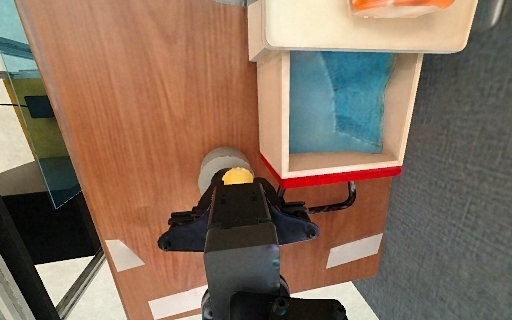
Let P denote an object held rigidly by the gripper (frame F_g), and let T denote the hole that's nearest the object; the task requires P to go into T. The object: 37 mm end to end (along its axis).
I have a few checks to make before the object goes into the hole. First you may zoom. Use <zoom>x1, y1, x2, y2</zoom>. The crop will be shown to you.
<zoom>180, 130, 290, 240</zoom>
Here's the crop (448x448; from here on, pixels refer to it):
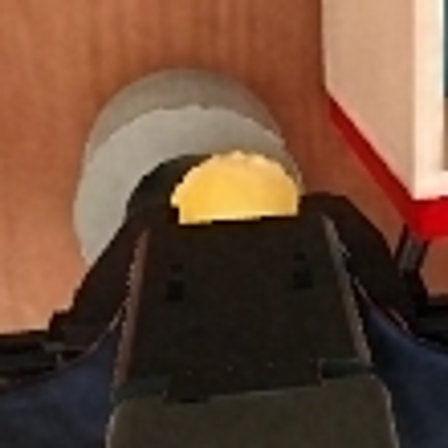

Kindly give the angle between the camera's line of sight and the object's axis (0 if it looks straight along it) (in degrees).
27 deg

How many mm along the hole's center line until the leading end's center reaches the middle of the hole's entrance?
2 mm

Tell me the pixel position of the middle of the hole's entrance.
(192, 215)

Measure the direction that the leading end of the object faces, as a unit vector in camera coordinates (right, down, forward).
[-0.12, -0.37, 0.92]

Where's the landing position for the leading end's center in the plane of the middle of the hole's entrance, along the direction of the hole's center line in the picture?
(233, 202)

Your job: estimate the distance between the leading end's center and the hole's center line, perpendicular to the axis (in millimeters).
11 mm
